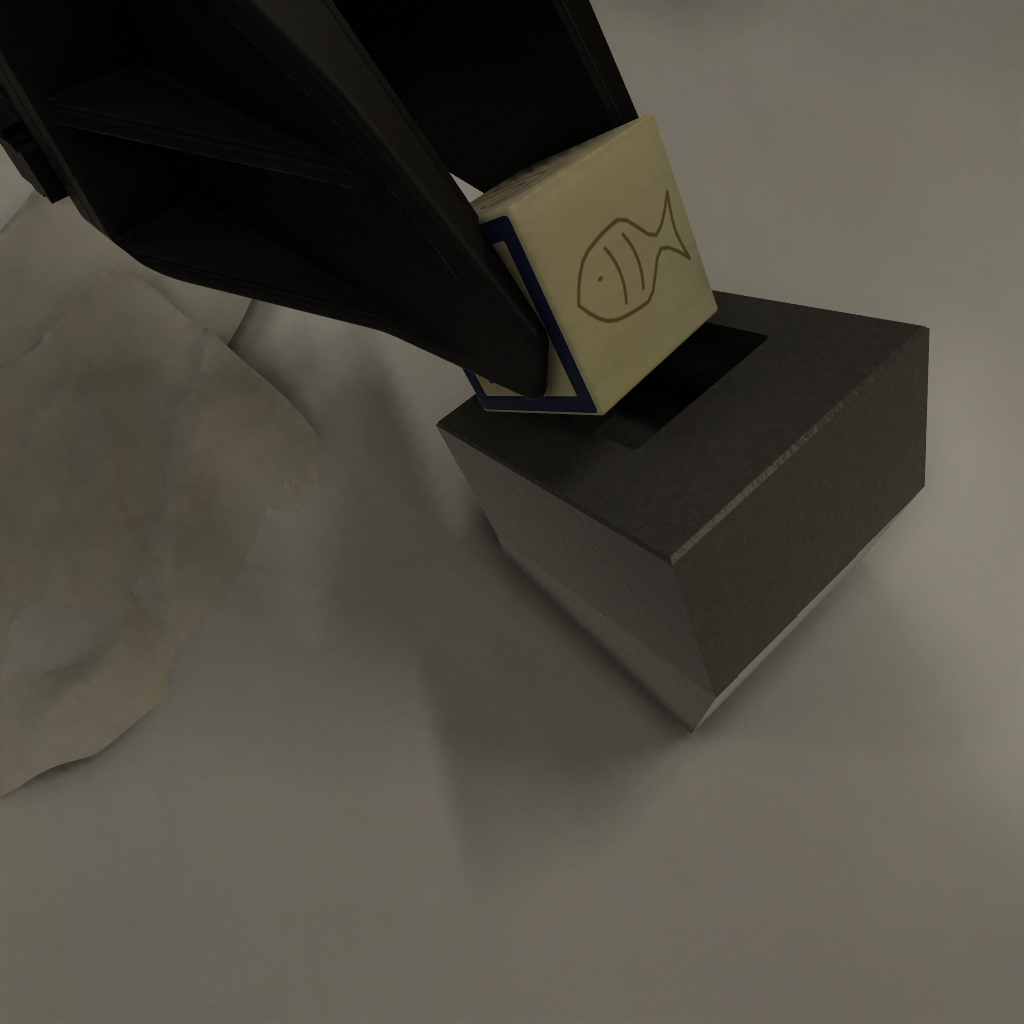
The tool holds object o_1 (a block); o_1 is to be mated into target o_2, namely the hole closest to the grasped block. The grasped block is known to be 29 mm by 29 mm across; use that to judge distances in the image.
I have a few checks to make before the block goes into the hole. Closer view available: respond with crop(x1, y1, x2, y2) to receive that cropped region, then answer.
crop(420, 130, 920, 630)
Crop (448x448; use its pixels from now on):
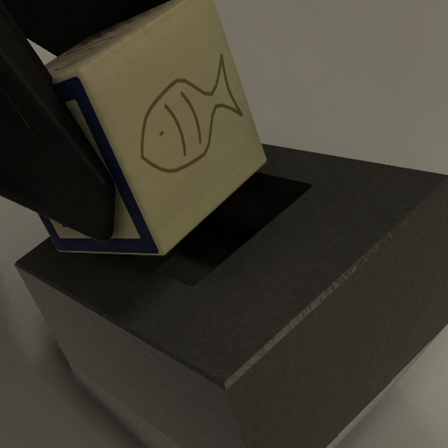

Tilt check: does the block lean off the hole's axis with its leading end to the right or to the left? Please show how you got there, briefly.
Leading end at [157, 210]
20 mm back along its center line: [111, 104]
If it were straight, that would be at [122, 105]
The difference has a component of 10.9 px to the left
At about 6.27 px/mm, that's 10.9 / 6.27 = 1.7 mm
Its back end leans asin(1.7 / 20) = 5° that way, so its leading end points to the right
Answer: Right

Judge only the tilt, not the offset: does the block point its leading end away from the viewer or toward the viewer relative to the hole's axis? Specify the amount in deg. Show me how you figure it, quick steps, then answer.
If it were straight, the block would be seen about 60° from end-on
It's seen about 70° from end-on
Its back end leans 70 - 60 = 10° away from the viewer, so its leading end points toward the viewer
Answer: 10 deg toward

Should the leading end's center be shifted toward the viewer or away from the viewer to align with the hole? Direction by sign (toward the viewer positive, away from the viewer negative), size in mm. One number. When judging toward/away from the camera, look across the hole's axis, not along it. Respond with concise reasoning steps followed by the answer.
Leading end at [157, 210], hole at [193, 214]
Gap along the axis ≈ 7.0 mm
Pushed straight in, it lands at [168, 240]
Its miss has a component of 16.7 px toward the viewer
Scale that way ≈ 2.83 px/mm
Offset = 16.7 / 2.83 = 5.9 mm
Answer: -5.9

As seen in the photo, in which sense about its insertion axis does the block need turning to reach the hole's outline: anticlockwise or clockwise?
clockwise

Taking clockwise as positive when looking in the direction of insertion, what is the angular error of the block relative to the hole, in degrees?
-9°
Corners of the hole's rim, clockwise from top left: [87, 240], [193, 158], [314, 184], [192, 287]
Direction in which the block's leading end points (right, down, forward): [0.44, 0.77, 0.46]
